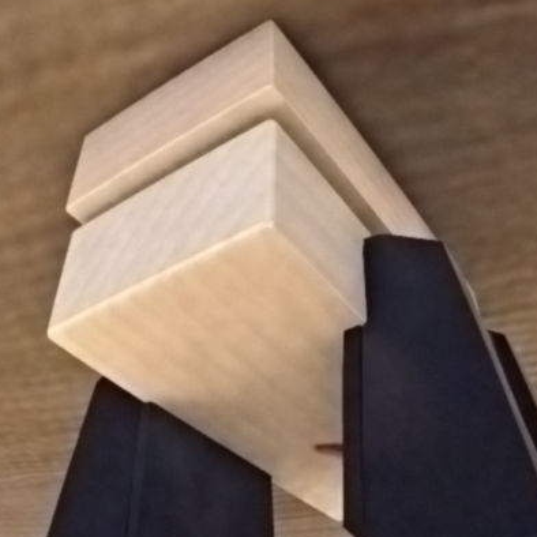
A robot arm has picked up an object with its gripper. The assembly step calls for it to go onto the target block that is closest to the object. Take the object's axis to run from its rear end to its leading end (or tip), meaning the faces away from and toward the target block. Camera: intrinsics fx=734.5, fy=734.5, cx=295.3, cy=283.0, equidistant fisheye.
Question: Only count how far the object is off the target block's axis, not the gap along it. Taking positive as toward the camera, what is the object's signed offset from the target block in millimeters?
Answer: -2 mm
